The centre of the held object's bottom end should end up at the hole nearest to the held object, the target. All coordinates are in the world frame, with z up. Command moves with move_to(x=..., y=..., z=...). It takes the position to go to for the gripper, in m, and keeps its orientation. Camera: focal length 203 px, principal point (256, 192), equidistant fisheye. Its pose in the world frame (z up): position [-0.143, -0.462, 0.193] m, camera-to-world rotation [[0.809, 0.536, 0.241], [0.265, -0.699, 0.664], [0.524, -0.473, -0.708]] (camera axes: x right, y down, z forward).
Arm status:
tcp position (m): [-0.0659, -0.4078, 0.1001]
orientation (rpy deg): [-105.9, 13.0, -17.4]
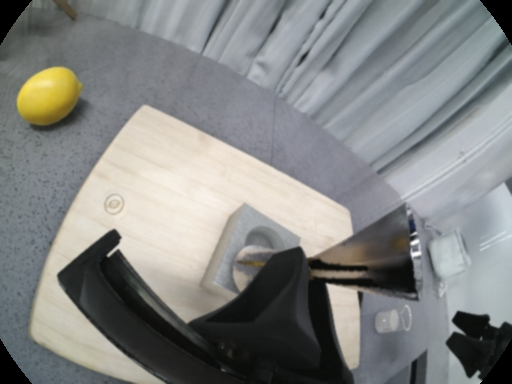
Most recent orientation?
[-105.9, 13.0, -17.4]

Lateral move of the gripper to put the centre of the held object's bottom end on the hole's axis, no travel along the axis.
move_to(x=-0.0585, y=-0.3814, z=0.1001)
